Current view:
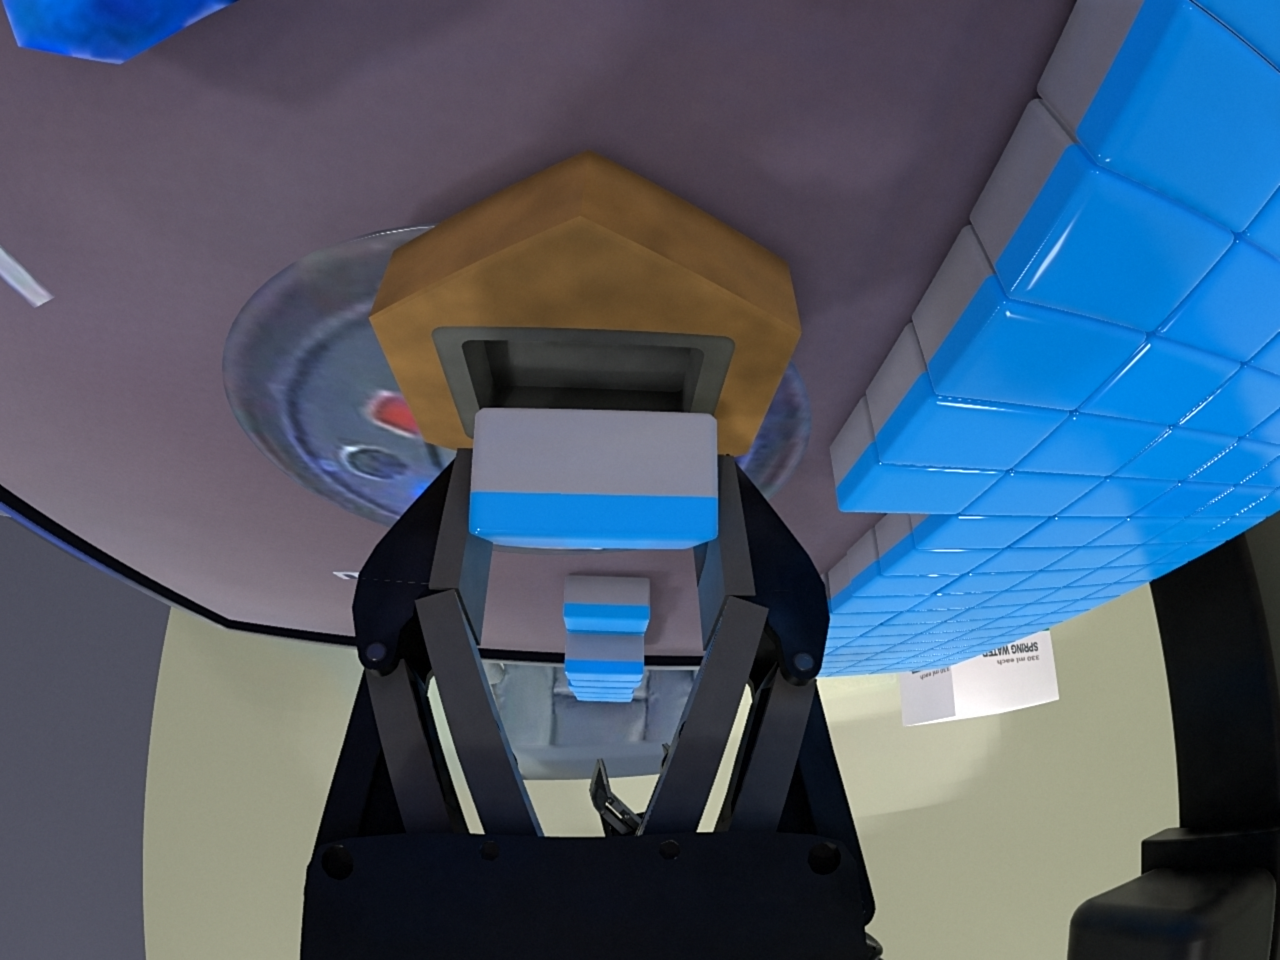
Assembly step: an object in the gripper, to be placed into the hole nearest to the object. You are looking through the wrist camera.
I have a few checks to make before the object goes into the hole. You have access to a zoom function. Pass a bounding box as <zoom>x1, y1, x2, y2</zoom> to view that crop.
<zoom>400, 190, 860, 650</zoom>
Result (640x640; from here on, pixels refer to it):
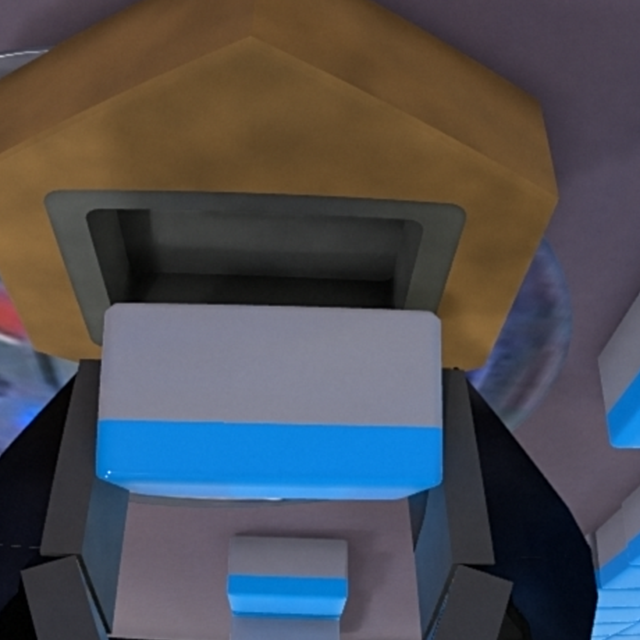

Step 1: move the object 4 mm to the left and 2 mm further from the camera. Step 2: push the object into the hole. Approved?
Not yet. Tilt the object's tail end 17° nearer to the camera, pivoting on its leading end. Then make that move, and guide it straight in.

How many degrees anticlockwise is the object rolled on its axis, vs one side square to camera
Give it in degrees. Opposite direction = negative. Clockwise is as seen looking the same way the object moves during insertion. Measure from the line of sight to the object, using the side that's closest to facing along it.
0
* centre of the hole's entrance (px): (254, 283)
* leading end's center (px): (272, 334)
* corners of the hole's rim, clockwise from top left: (82, 208), (426, 220), (394, 347), (120, 336)
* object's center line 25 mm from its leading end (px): (269, 481)
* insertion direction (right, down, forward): [0.01, -0.89, 0.45]
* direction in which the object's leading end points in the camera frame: [0.01, -0.99, 0.17]
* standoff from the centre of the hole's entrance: 12 mm
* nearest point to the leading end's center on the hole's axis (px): (250, 340)
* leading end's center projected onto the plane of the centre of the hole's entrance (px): (275, 277)
